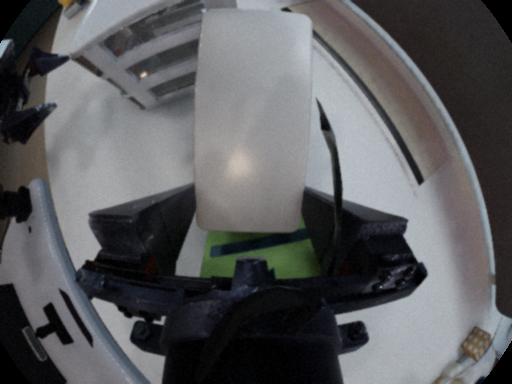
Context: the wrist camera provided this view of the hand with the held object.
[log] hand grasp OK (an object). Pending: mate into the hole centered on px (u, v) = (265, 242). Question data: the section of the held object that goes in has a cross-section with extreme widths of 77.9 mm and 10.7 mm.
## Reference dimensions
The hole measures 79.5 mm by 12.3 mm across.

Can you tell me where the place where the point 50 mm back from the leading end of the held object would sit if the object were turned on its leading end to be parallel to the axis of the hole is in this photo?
(231, 170)
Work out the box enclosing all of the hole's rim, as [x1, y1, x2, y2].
[220, 228, 312, 255]
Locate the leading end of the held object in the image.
(248, 230)
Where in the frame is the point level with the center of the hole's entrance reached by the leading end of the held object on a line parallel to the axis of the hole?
(254, 250)
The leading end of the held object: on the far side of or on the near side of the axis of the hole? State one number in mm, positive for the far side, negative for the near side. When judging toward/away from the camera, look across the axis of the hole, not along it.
-6.7
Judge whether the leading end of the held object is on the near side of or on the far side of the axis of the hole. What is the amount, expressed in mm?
Near side, 6.7 mm
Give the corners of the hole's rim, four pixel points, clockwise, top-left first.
(221, 245), (308, 228), (312, 236), (220, 255)
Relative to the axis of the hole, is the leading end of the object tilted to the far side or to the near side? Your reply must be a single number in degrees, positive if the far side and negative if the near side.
-9.6
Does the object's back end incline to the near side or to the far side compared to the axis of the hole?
Far side
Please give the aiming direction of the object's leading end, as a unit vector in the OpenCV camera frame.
[-0.04, 0.95, 0.29]
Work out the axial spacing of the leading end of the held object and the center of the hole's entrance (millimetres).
22.5 mm
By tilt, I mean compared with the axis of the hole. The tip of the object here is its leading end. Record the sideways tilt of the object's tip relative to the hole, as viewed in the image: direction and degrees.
Left, 15.4°
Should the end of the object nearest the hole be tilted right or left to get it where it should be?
right
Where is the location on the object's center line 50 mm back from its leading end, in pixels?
(250, 164)
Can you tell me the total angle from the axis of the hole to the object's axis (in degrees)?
18.1°
